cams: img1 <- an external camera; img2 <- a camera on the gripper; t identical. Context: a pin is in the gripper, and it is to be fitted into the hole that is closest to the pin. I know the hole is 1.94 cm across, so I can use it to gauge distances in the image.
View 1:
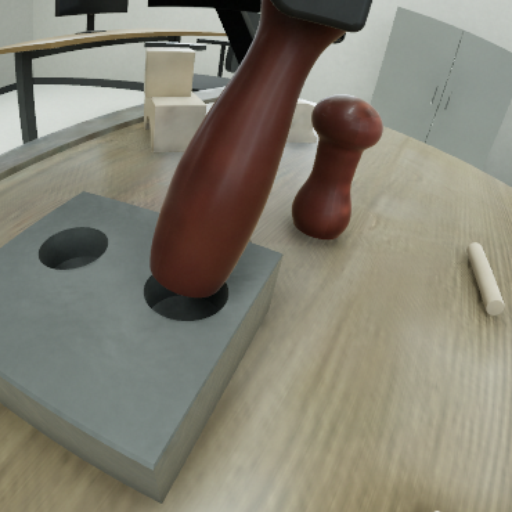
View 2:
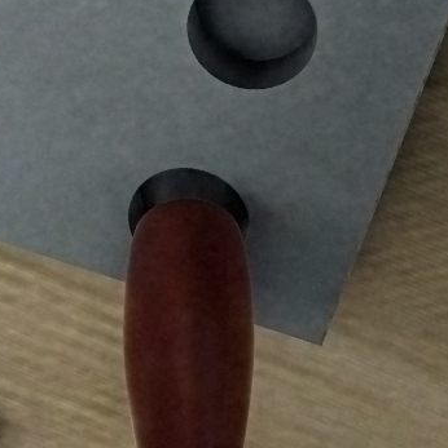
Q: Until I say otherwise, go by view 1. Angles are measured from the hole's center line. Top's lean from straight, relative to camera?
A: 4.4° away from the camera.
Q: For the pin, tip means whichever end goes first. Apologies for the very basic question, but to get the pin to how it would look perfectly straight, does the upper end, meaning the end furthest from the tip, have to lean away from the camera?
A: No
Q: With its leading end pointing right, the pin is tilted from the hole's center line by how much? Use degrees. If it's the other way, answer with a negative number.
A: -15.6
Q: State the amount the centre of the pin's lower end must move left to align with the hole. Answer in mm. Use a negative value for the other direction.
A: -0.4
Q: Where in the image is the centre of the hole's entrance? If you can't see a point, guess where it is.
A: x=186, y=289
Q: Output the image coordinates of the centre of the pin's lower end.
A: x=185, y=274
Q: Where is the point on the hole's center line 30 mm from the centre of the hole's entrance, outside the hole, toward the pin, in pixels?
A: x=193, y=165
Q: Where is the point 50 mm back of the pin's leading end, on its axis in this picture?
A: x=284, y=51
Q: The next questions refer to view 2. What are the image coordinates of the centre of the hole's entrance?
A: x=188, y=221
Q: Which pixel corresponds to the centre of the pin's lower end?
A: x=187, y=233
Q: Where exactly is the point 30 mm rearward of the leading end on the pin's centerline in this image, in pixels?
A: x=189, y=400
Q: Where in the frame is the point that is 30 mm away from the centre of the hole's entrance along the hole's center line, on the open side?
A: x=161, y=341
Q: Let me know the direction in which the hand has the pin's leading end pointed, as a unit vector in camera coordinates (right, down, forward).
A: [0.02, -0.55, 0.83]
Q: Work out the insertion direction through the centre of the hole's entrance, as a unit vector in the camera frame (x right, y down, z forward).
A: [0.16, -0.32, 0.93]
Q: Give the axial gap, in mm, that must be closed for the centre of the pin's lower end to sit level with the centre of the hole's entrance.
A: 4.1 mm
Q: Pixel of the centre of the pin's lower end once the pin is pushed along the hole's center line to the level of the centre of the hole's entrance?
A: x=190, y=219
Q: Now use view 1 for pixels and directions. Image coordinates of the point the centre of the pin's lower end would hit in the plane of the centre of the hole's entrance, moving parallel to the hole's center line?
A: x=184, y=288
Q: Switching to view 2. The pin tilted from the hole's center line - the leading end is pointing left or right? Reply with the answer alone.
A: Left
